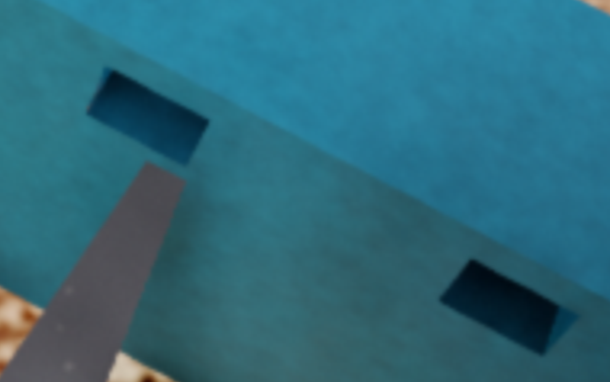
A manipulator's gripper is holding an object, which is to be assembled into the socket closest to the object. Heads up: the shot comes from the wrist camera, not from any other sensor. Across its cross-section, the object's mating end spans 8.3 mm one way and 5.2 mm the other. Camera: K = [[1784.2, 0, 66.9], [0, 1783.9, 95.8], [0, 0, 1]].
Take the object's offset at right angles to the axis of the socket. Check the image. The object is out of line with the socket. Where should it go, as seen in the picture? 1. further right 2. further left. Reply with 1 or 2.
2
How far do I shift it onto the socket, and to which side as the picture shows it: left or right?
4 mm to the left
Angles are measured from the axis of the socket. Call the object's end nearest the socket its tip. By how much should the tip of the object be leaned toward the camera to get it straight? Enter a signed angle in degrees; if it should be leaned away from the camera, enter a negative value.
5.9°
